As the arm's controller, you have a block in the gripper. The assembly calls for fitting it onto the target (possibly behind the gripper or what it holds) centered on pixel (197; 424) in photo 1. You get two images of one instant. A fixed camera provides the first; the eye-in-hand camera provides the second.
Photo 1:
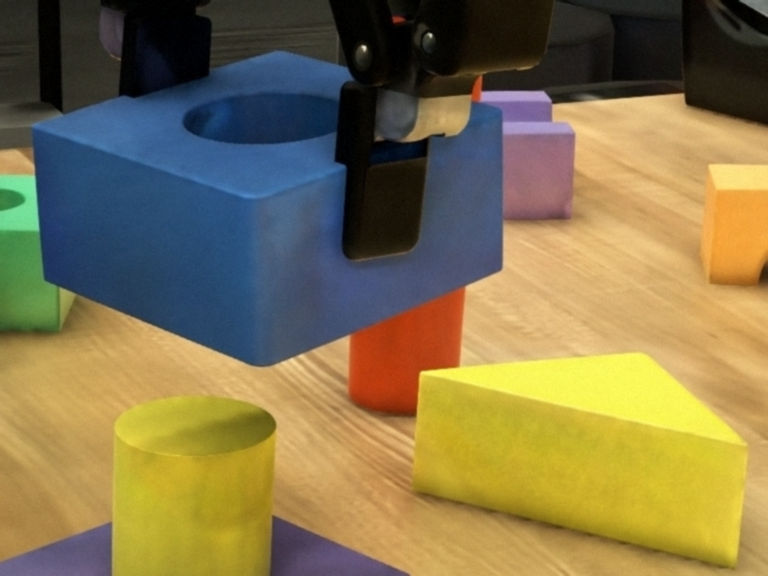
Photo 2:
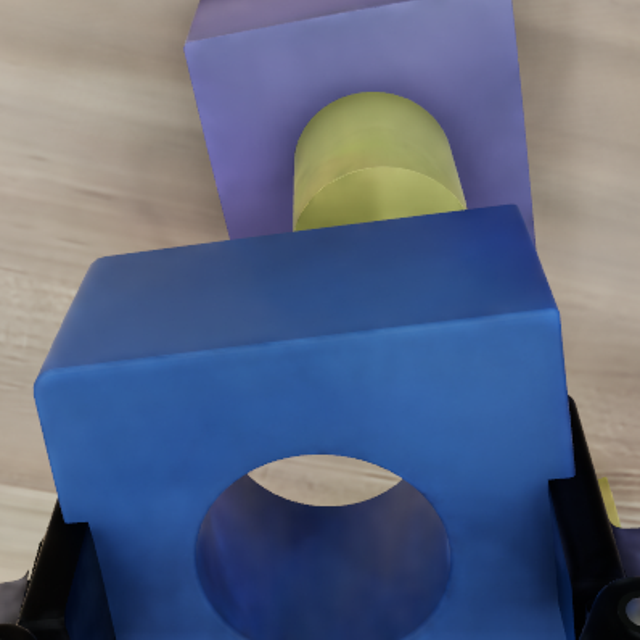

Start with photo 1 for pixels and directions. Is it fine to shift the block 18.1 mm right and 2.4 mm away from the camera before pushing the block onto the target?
No. That move goes the wrong way. Swing the block's back end 3° right and 4° away from the camera, pivoting on its leading end. Move the block 18.1 mm left and 2.4 mm away from the camera. Then guide it straight on.
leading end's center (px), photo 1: (275, 275)
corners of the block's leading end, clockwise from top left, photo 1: (41, 281), (286, 195), (511, 269), (263, 372)
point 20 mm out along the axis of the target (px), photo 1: (196, 343)
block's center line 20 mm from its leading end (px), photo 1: (271, 192)
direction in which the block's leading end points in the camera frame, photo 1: [0.03, 0.93, 0.38]
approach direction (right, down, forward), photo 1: [-0.02, 0.95, 0.31]
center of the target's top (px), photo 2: (382, 251)
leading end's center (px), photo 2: (328, 419)
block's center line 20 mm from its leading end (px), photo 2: (326, 488)
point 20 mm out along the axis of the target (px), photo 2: (388, 302)
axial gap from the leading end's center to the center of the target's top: 37.4 mm
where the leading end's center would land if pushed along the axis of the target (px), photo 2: (326, 308)
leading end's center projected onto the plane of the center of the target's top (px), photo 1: (274, 427)
